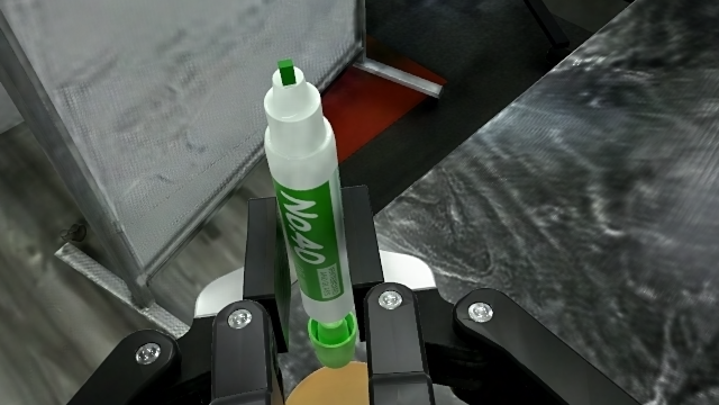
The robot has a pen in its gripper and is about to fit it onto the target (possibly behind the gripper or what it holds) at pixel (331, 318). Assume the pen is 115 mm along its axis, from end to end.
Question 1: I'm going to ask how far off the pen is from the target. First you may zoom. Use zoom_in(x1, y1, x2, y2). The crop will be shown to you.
zoom_in(250, 230, 390, 370)
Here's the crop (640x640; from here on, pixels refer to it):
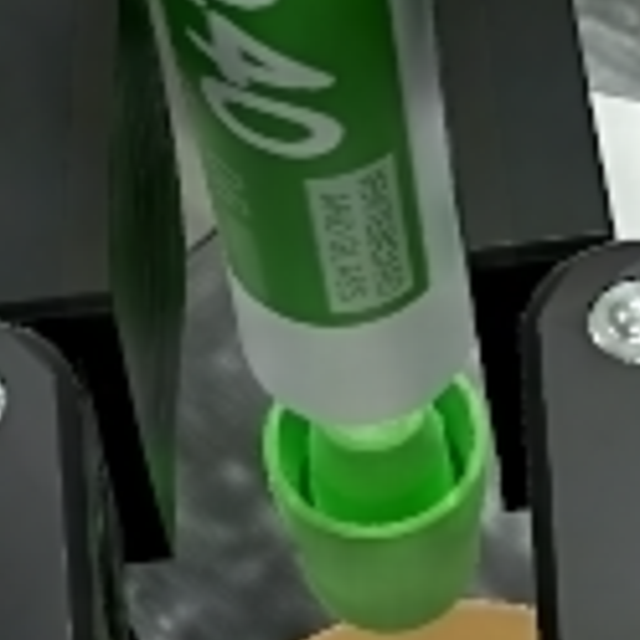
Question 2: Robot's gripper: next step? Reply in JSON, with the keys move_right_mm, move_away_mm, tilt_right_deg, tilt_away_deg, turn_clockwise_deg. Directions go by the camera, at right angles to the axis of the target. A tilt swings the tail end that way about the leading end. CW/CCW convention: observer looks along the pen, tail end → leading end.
{"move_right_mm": 0.1, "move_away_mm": 0.6, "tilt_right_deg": 1, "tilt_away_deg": 5, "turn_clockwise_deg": 0}
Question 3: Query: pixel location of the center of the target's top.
[371, 404]
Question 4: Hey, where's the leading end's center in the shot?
[359, 320]
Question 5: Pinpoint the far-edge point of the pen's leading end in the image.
[345, 214]
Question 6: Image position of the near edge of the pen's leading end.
[373, 430]
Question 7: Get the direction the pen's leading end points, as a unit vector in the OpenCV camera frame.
[0.03, 0.54, 0.84]
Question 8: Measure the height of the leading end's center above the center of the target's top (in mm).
15.1 mm
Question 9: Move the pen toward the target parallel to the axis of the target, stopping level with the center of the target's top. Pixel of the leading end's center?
[370, 411]
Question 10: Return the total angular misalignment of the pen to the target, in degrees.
5.4°
